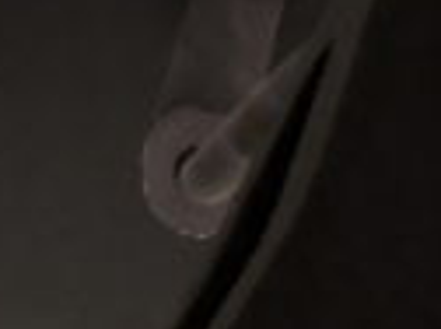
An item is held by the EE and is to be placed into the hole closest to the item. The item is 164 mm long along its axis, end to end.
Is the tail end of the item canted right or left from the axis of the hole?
Right
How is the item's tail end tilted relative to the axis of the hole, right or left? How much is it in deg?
8° right
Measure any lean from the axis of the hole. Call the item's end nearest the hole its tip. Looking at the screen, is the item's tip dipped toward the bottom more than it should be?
Yes
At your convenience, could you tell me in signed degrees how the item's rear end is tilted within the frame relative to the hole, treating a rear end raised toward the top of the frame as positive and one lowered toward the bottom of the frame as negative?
+13°
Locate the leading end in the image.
(202, 181)
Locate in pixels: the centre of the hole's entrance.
(202, 173)
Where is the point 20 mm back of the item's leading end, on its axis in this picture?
(230, 157)
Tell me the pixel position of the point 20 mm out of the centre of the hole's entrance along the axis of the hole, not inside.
(209, 183)
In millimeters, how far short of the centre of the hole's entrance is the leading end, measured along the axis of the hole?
Unclear when looking along the axis: about 0 to 22 mm. A side view would settle it.
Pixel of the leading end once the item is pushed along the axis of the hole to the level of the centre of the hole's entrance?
(199, 176)
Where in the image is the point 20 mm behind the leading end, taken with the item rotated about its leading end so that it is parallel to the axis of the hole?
(209, 193)
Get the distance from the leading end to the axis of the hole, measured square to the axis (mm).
1
